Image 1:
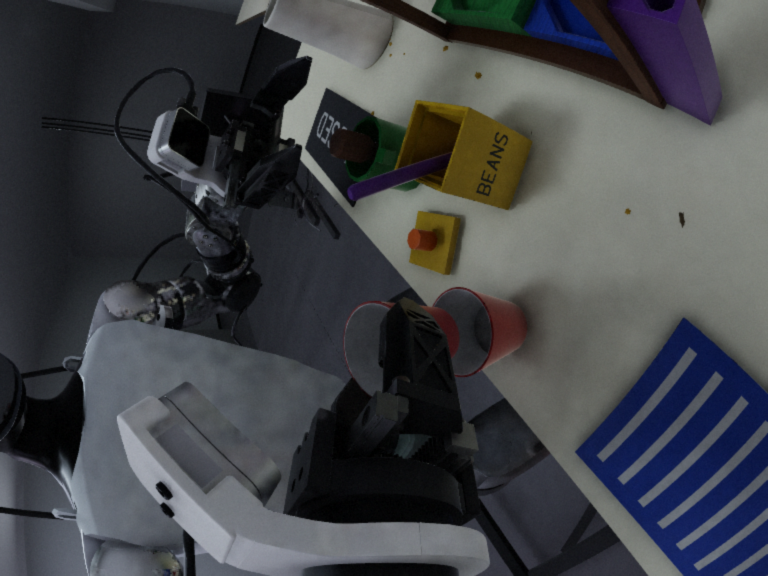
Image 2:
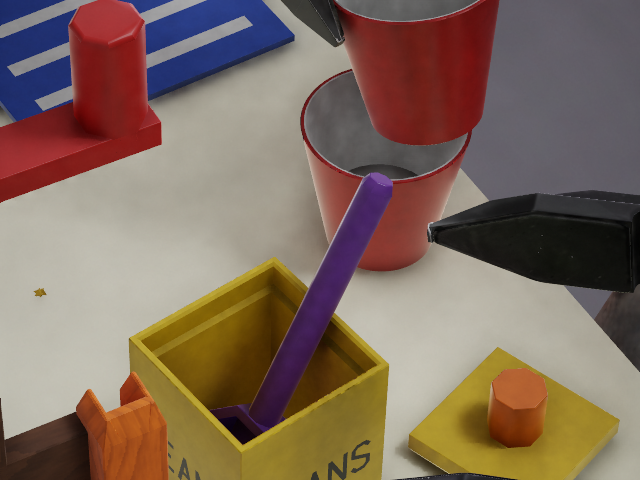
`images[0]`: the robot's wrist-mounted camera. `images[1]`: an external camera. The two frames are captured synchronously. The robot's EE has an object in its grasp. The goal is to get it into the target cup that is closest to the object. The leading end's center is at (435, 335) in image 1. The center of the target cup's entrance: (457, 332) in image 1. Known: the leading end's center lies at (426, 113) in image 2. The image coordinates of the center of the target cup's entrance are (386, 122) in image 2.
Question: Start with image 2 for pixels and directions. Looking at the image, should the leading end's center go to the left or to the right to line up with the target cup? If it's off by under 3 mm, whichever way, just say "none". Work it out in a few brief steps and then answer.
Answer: Leading end at (426, 113), target cup at (386, 122)
Gap along the axis ≈ 6.5 mm
Pushed straight in, it lands at (425, 128)
Its miss has a component of 40.0 px to the right
Scale that way ≈ 3.2 px/mm
Offset = 40.0 / 3.2 = 12.5 mm
Answer: left
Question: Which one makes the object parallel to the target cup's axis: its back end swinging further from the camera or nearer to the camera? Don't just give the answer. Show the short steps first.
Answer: Leading end at (426, 113)
30 mm back along its center line: (418, 32)
If it were straight, that would be at (432, 41)
The difference has a component of 10.2 px further from the camera
At about 2.2 px/mm, that's 10.2 / 2.2 = 4.6 mm
Its back end leans asin(4.6 / 30) = 9° that way, so its leading end points nearer to the camera
Answer: nearer
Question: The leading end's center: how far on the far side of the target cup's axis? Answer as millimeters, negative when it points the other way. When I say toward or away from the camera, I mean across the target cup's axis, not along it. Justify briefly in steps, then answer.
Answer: Image 2: leading end at (426, 113), target cup at (386, 122)
Image 1: leading end at (435, 335), target cup at (457, 332)
Let g be the gap along the axis, d the offset away from image 2's camera, and s the offset to the right in image 2
s ≈ 12.5 mm
In image 2 it looks 3.4 mm out along the axis: 0.72 g + 0.69 d - 0.01 s = 3.4
In image 1 it looks 0.4 mm across the axis (down is positive): 0.99 d + 0.17 s = 0.4
Solving: g = 6.6 mm, d = -1.7 mm
Answer: -1.7
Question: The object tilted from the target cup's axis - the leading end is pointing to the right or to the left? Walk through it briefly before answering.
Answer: Leading end at (426, 113)
30 mm back along its center line: (418, 32)
If it were straight, that would be at (432, 41)
The difference has a component of 14.2 px to the left
At about 3.31 px/mm, that's 14.2 / 3.31 = 4.3 mm
Its back end leans asin(4.3 / 30) = 8° that way, so its leading end points to the right
Answer: right
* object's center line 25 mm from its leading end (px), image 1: (408, 343)
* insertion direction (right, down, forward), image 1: [0.82, 0.01, 0.58]
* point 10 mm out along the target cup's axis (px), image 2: (387, 98)
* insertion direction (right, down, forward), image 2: [-0.02, 0.69, 0.72]
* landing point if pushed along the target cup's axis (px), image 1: (442, 334)
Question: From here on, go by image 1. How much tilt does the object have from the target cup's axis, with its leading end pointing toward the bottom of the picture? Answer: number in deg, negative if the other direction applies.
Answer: -7
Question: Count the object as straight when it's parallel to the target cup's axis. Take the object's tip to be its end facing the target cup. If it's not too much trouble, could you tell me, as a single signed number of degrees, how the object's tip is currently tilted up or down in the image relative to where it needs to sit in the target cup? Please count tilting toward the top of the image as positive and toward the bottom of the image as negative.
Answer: +7°
